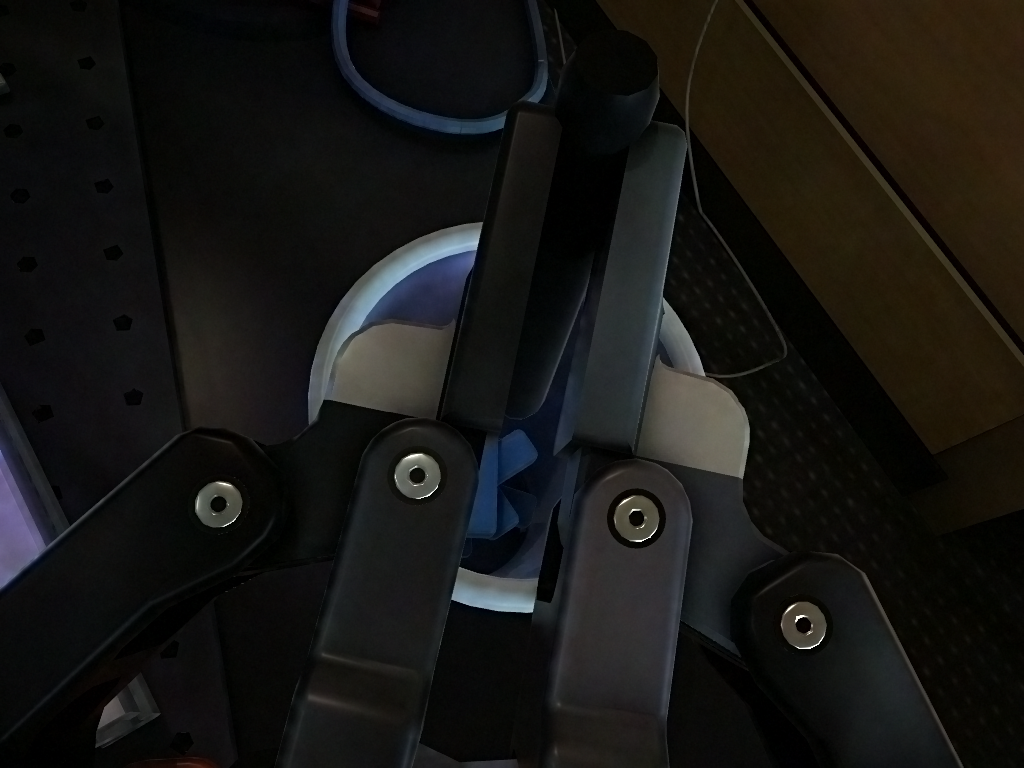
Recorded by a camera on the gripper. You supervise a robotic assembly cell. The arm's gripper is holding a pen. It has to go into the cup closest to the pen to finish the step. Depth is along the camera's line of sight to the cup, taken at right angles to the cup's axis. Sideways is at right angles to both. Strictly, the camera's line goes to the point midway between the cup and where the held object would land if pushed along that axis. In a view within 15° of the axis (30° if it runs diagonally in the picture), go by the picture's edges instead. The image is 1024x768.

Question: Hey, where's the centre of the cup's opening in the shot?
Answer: (521, 396)
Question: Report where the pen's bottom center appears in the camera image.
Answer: (516, 399)
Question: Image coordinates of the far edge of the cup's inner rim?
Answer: (597, 259)
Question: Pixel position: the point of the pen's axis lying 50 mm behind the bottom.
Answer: (551, 282)
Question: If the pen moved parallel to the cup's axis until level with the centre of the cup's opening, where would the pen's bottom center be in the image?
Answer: (510, 410)
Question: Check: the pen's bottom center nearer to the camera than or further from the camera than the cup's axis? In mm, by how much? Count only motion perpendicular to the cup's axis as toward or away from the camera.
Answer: Nearer, 3.9 mm
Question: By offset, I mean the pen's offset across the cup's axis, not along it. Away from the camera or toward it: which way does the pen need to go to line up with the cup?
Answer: away
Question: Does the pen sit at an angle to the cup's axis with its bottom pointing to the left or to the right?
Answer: Right
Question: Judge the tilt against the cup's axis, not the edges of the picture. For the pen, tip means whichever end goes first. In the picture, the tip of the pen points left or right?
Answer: right
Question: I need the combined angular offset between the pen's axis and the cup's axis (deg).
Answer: 5°
